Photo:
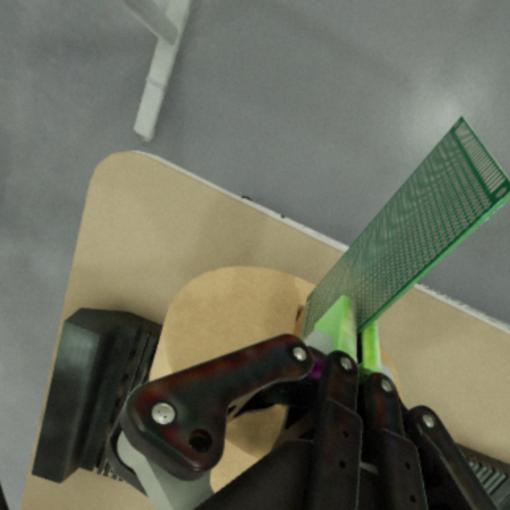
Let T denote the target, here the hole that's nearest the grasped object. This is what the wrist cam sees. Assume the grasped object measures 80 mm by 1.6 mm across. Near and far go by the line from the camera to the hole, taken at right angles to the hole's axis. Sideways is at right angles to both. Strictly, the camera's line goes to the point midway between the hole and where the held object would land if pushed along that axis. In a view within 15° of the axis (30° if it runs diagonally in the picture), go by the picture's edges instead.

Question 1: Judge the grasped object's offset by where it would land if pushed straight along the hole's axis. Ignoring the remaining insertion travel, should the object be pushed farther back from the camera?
No.
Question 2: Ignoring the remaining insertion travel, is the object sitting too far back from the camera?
Yes.
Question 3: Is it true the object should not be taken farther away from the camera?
Yes
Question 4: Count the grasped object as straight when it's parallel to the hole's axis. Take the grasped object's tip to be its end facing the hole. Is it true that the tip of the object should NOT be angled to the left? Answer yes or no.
yes
